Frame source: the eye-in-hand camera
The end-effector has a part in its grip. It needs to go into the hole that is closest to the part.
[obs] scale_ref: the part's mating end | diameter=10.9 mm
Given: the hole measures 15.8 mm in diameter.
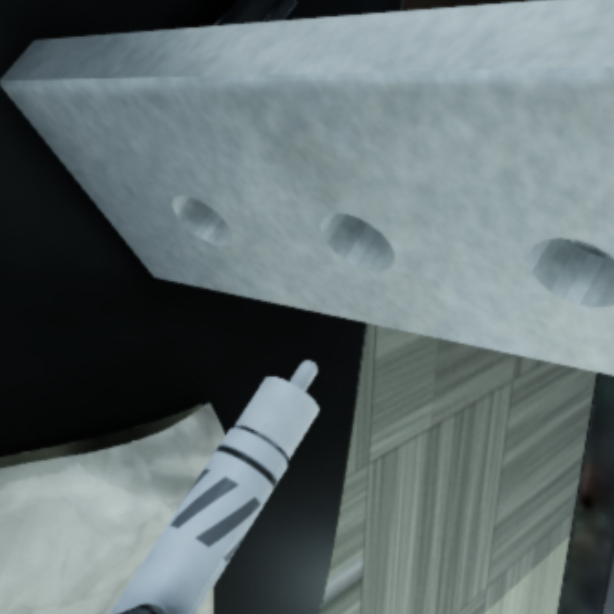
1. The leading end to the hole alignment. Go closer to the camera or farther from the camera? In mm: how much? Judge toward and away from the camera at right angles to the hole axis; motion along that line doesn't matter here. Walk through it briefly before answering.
Leading end at (312, 362), hole at (357, 243)
Gap along the axis ≈ 26.0 mm
Pushed straight in, it lands at (384, 252)
Its miss has a component of 6.8 px closer to the camera
Scale that way ≈ 2.74 px/mm
Offset = 6.8 / 2.74 = 2.5 mm
Answer: farther, 2.5 mm

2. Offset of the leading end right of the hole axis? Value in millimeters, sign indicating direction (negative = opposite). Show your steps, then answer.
Leading end at (312, 362), hole at (357, 243)
Gap along the axis ≈ 26.0 mm
Pushed straight in, it lands at (384, 252)
Its miss has a component of 27.6 px right
Scale that way ≈ 5.36 px/mm
Offset = 27.6 / 5.36 = 5.1 mm
Answer: +5.1
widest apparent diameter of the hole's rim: 84 px
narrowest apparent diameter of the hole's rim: 42 px
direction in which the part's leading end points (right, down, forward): [0.53, -0.80, 0.27]
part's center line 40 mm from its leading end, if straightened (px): (189, 553)
